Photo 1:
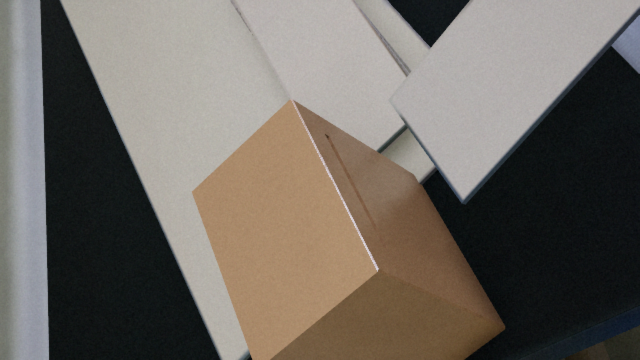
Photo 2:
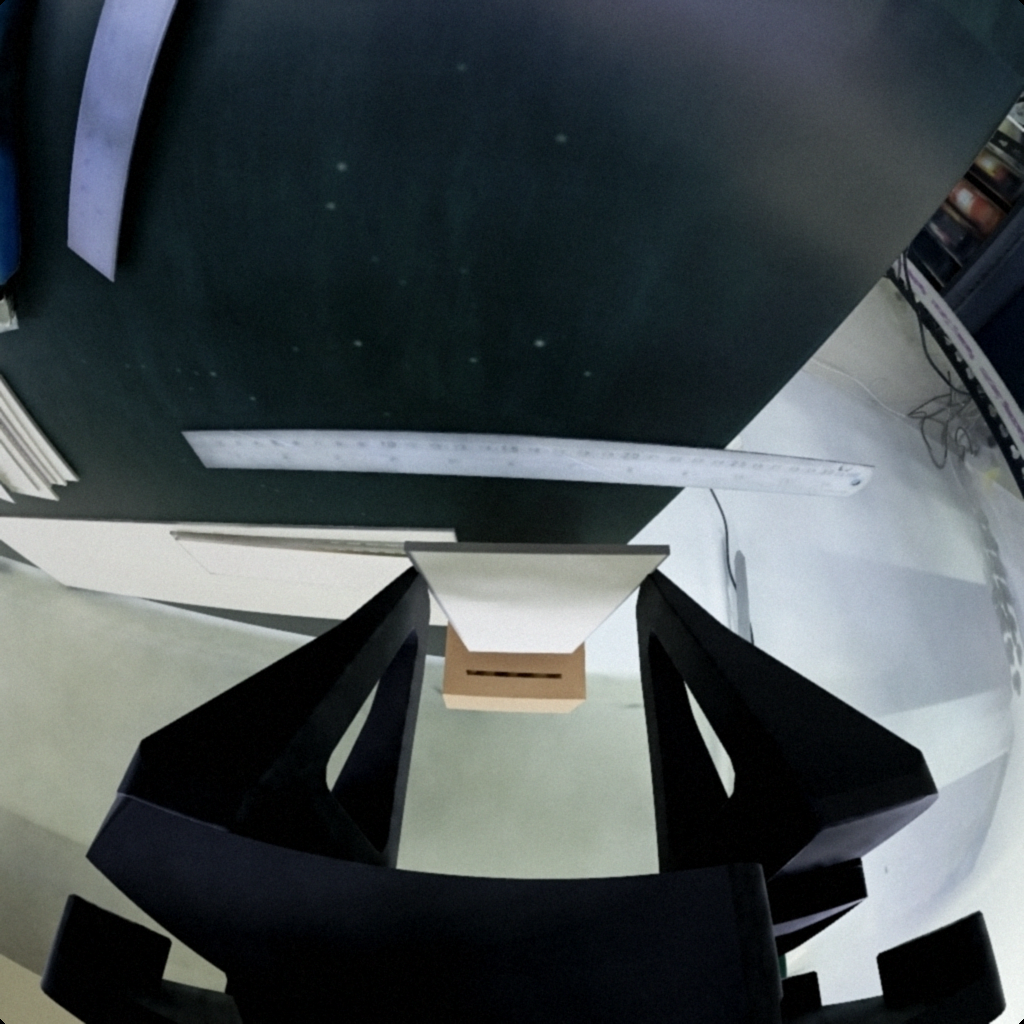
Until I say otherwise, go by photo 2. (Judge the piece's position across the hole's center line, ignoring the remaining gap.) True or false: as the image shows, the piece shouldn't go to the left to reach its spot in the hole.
False

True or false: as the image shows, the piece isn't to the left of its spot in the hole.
True

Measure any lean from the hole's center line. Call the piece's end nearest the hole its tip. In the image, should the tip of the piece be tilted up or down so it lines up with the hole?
down

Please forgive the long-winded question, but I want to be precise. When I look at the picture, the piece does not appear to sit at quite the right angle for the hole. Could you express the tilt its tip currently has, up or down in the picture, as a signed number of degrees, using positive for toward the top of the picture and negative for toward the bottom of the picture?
+8.2°

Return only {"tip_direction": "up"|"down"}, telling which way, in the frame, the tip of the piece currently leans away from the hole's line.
{"tip_direction": "up"}

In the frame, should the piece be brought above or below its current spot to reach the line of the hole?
Below

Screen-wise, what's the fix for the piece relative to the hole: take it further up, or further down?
Take it further down on the screen.

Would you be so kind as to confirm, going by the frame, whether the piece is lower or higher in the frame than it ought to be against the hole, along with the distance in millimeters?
Higher, 7 mm

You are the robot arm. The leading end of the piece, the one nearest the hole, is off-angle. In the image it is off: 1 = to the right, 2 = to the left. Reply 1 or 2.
1
